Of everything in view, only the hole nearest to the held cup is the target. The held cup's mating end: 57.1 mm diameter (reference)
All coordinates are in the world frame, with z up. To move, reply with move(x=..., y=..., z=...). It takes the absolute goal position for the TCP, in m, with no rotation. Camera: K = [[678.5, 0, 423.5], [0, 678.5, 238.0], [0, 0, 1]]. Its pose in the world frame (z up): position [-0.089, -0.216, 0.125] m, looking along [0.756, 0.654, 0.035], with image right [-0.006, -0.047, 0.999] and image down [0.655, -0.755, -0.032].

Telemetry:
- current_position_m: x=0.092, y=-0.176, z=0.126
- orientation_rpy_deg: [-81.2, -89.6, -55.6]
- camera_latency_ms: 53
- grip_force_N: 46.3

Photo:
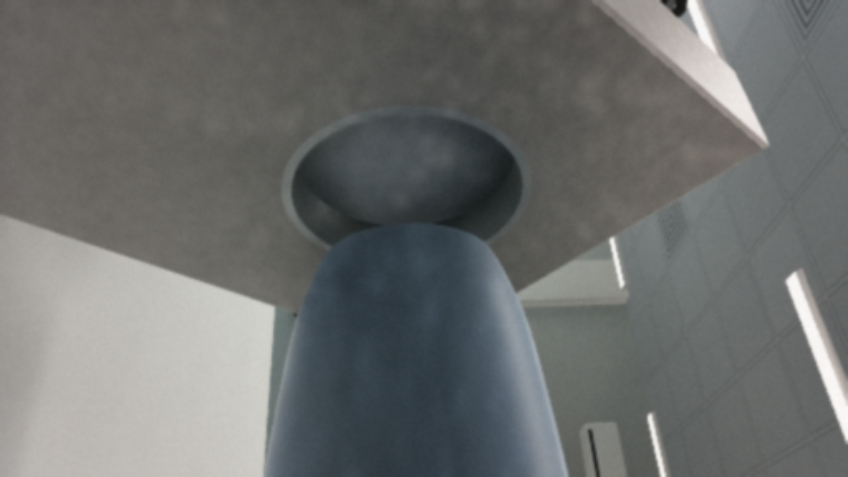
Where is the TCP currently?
x=0.092, y=-0.176, z=0.126

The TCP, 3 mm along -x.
move(x=0.089, y=-0.176, z=0.126)
